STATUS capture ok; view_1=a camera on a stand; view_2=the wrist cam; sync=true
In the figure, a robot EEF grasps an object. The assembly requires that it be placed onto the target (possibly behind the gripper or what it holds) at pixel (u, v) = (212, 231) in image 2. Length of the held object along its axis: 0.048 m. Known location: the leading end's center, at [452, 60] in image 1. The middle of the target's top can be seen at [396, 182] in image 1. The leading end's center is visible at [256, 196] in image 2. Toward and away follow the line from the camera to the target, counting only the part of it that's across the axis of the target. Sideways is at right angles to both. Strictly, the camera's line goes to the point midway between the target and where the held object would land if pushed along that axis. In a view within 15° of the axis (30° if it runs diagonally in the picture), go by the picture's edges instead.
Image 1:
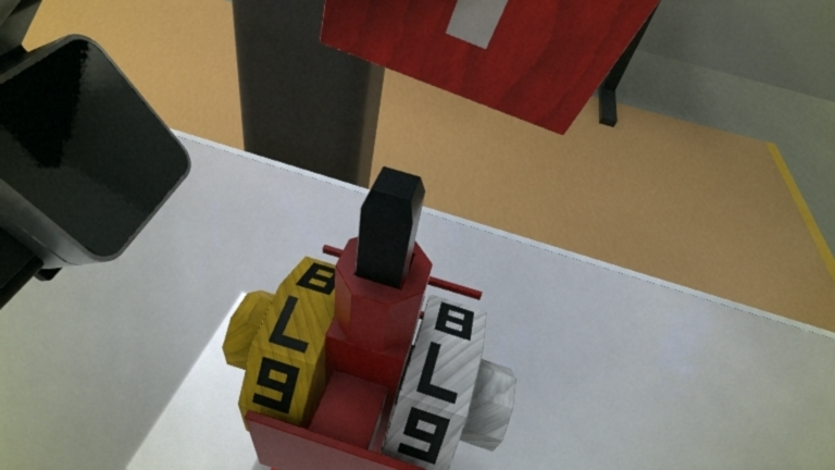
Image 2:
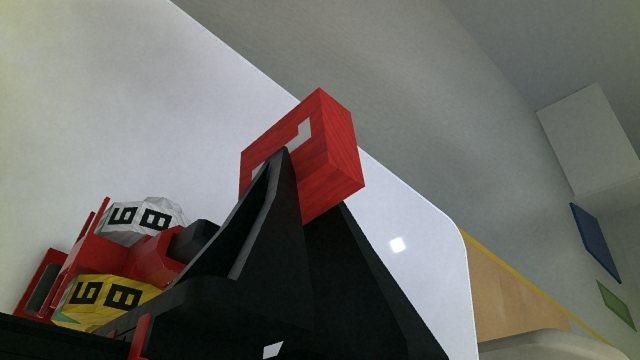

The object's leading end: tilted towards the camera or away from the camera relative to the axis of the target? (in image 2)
Towards

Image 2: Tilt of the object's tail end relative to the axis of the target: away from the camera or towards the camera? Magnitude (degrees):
Away, 9 degrees

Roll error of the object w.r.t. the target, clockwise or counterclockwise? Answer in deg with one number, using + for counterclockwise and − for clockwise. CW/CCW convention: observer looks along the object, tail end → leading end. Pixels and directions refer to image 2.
10

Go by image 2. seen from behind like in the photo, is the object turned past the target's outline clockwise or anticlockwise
anticlockwise

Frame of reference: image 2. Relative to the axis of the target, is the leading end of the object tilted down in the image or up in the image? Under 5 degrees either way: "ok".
ok

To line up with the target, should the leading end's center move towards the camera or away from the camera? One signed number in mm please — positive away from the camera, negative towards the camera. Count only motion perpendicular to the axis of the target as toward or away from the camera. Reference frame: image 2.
-6.2

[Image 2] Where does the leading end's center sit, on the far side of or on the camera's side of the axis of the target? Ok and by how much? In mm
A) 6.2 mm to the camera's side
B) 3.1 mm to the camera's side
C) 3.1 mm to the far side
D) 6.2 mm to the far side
D
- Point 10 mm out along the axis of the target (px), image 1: [402, 145]
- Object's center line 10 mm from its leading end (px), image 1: [476, 2]
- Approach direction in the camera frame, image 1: [-0.15, 0.68, 0.72]
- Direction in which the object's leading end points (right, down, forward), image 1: [-0.29, 0.59, 0.76]
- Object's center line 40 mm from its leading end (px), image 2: [325, 145]
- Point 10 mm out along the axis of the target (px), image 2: [224, 224]
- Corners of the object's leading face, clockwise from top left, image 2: [240, 152], [273, 171], [274, 244], [236, 227]
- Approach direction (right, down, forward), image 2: [-0.68, 0.40, 0.62]
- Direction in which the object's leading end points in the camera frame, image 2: [-0.72, 0.50, 0.48]
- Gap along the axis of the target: 30.2 mm
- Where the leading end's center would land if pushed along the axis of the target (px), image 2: [218, 220]
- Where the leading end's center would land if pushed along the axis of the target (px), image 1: [424, 195]

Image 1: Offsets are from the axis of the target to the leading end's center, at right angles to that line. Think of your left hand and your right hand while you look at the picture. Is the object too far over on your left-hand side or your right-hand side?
It's too far over on the right-hand side.

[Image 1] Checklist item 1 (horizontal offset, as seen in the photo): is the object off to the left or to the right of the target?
Right
